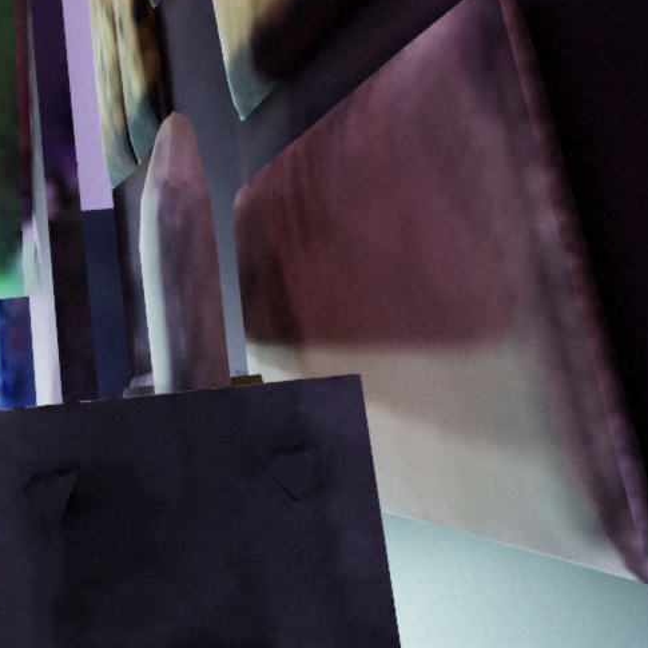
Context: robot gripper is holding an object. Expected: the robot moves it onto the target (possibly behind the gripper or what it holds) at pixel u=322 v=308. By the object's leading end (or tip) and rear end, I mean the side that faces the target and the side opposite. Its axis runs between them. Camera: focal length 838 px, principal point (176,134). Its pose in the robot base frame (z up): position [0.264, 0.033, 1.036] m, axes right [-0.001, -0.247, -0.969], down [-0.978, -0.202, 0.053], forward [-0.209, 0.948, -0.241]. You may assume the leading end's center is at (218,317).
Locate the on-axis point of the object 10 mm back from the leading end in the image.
(178,321)

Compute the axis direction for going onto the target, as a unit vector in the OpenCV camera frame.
[0.97, -0.05, 0.24]

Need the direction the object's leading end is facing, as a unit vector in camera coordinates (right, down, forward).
[0.99, -0.10, -0.01]

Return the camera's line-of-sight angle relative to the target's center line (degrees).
67

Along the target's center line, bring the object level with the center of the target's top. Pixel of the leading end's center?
(310,307)

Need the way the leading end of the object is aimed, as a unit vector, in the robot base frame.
[0.10, -0.23, -0.97]

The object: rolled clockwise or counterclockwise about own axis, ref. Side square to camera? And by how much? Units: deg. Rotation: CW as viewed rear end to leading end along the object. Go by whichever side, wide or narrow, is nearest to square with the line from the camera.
18 deg clockwise

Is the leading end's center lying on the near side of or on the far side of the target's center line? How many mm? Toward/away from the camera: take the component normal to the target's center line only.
8.2 mm to the far side

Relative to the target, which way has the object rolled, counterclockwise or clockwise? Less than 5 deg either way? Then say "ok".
clockwise

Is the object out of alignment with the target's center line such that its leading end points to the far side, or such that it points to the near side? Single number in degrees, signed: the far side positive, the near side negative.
-15

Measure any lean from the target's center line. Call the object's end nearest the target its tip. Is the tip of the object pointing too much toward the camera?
Yes

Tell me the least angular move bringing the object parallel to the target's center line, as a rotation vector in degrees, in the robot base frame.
[14, 6, 0]

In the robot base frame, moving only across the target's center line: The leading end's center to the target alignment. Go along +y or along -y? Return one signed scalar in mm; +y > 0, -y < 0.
-7.7

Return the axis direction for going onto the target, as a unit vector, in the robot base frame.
[0.00, 0.00, -1.00]

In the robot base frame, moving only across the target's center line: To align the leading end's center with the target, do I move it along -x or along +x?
+x

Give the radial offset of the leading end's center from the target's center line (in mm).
8.2
